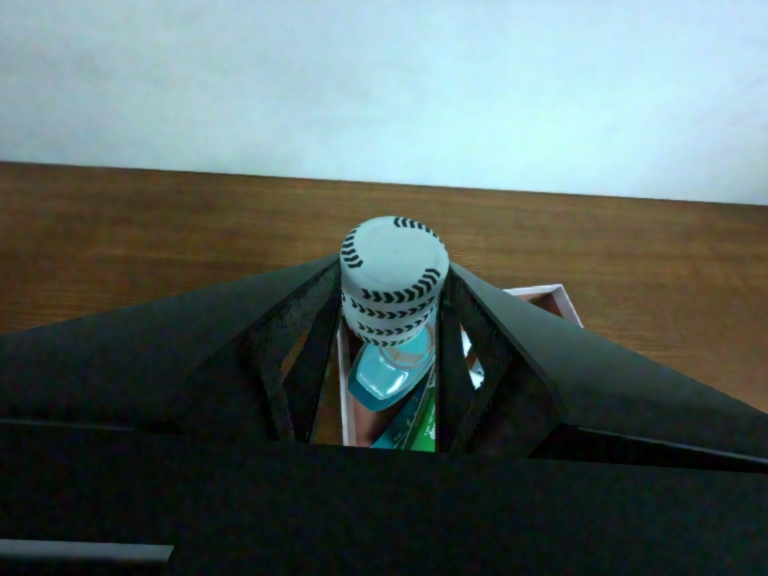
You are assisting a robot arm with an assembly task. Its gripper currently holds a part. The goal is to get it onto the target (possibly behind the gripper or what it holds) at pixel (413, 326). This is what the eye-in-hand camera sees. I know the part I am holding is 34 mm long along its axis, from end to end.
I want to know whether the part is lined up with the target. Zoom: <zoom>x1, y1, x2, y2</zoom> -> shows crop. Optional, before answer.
<zoom>290, 230, 480, 420</zoom>
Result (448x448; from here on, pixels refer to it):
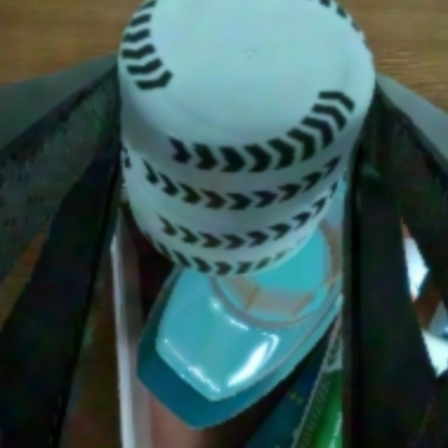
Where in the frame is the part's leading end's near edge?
(192, 273)
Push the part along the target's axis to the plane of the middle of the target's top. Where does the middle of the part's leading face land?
(223, 204)
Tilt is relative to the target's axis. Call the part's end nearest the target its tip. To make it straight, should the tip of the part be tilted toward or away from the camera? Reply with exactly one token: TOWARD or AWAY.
AWAY
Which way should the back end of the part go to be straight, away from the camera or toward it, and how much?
Toward the camera, 9 degrees.
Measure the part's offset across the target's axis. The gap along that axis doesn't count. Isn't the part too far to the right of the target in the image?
No
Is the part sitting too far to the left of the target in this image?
Yes
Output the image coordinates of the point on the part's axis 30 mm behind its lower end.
(245, 70)
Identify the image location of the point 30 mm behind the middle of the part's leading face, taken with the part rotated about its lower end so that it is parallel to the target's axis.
(238, 101)
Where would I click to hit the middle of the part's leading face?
(226, 185)
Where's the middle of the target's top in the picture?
(290, 226)
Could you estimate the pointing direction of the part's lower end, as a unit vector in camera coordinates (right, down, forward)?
[-0.07, 0.54, 0.84]
